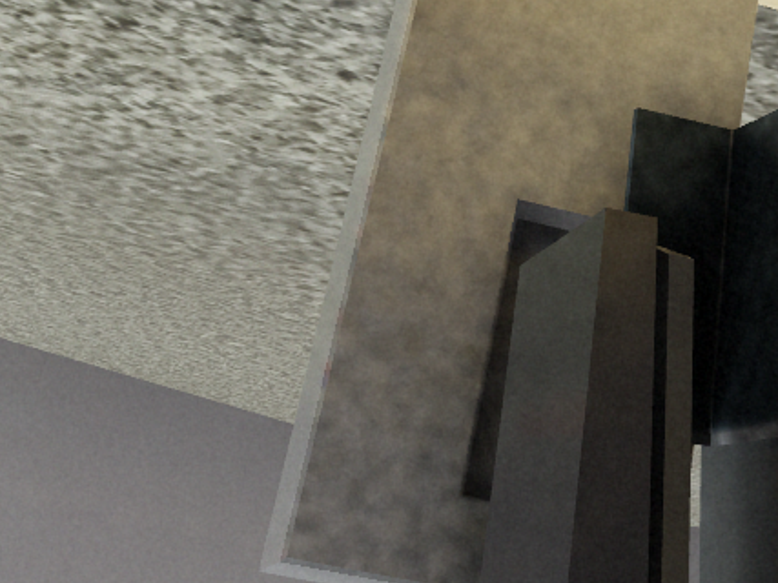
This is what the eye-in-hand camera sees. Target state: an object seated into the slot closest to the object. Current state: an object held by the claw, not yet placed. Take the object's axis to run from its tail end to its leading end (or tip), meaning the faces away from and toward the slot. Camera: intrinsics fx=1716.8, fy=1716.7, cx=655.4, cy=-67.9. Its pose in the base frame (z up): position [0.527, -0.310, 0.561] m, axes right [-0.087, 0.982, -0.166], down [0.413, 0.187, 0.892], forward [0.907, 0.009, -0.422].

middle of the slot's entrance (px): (553, 356)
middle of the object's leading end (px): (672, 274)
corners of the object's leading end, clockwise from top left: (633, 109), (737, 134), (713, 447), (601, 430)
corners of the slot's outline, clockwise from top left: (517, 198), (640, 228), (592, 522), (459, 495)
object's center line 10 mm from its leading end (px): (734, 253)
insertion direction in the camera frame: [-0.29, 0.37, 0.89]
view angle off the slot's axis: 16 degrees
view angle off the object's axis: 28 degrees
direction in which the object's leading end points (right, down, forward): [-0.44, 0.32, 0.84]
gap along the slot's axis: 0.035 m
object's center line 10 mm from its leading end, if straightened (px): (713, 248)
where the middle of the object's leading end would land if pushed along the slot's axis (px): (565, 343)
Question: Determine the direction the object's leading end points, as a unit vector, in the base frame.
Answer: [0.93, -0.36, 0.00]
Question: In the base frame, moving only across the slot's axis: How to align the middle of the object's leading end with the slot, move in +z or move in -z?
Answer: +z
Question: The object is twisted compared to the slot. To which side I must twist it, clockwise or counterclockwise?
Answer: Clockwise
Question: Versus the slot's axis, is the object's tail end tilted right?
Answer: yes
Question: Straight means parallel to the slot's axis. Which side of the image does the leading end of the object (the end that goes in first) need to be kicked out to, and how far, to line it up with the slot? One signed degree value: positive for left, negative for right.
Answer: -9°
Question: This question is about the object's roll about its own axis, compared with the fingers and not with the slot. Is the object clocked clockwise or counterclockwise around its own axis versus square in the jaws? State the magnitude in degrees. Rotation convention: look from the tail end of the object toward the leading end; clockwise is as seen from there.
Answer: clockwise, 1 degree
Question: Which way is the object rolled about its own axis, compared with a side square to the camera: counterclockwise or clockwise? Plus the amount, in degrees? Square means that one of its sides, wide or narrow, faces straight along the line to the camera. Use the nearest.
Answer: clockwise, 26 degrees
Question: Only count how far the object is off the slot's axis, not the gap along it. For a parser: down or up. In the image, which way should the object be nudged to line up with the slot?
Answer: down
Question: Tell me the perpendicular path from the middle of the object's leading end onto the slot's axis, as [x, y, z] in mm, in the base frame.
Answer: [-0.2, -0.9, 1.4]
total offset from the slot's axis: 0.002 m
